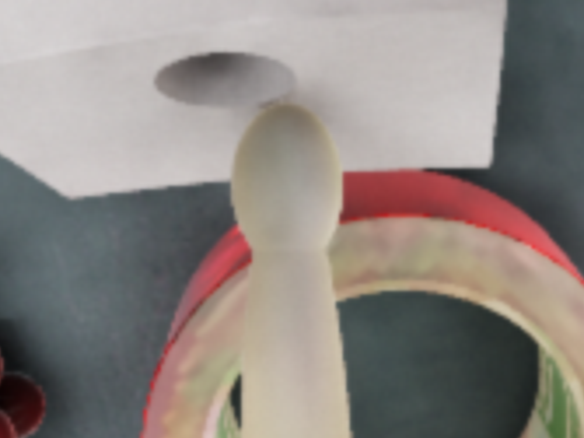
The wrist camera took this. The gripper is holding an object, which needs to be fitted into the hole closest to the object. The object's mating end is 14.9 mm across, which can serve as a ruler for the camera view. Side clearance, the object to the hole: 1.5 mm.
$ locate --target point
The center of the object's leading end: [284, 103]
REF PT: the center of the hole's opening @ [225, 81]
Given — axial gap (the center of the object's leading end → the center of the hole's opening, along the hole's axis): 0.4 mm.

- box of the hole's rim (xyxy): [154, 52, 296, 107]
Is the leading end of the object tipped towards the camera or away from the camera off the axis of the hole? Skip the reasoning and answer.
towards
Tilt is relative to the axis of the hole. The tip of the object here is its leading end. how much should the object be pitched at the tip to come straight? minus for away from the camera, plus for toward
-9°
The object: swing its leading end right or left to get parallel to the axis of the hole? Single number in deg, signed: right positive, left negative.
1
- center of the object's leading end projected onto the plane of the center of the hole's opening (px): [284, 100]
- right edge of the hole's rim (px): [296, 80]
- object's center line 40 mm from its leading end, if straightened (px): [289, 392]
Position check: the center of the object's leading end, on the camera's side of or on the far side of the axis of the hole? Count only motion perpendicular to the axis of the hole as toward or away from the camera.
far side
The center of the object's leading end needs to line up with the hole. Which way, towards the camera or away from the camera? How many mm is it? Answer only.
towards, 6.9 mm
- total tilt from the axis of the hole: 9 degrees
